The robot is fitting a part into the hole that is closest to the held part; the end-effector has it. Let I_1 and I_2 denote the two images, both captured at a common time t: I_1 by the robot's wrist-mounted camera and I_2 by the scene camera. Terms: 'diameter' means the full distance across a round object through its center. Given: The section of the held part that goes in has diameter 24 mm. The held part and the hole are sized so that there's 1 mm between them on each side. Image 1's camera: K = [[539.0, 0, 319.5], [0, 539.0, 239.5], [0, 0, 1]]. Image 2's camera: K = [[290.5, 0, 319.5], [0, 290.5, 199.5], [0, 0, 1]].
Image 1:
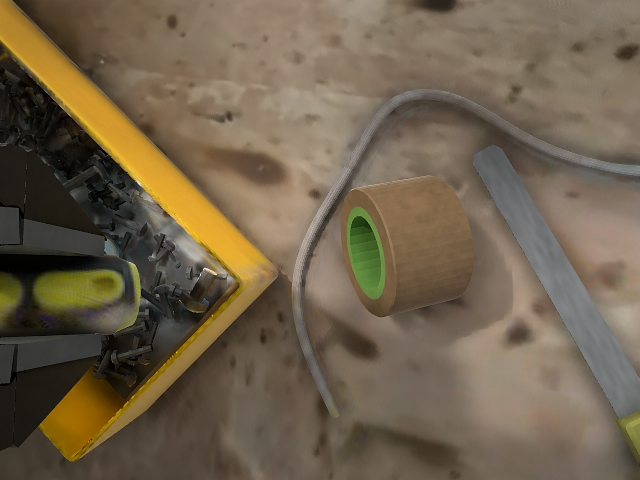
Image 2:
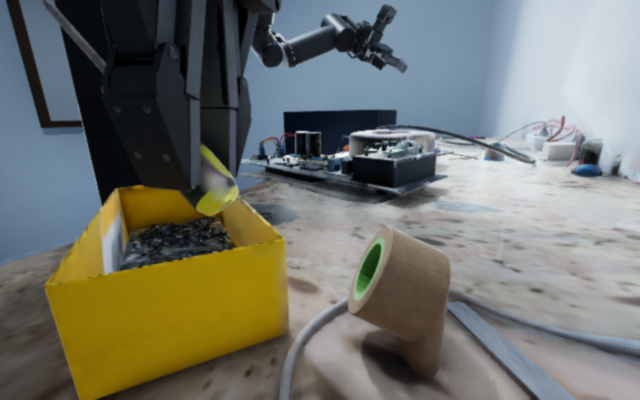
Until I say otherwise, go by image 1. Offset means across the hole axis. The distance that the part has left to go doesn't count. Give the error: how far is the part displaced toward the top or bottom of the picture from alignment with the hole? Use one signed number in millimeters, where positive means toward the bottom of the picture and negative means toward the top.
-2.2 mm

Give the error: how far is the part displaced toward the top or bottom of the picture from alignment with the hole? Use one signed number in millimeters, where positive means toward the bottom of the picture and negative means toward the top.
-2.2 mm

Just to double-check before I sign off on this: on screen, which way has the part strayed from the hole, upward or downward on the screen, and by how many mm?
Upward, 2.2 mm

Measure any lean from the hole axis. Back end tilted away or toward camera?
toward

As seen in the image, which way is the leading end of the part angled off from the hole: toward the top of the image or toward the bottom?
bottom

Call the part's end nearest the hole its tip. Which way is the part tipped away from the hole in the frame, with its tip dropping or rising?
dropping

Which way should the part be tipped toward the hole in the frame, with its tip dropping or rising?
rising

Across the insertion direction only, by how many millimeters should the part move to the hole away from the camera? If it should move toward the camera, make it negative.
-3.0 mm
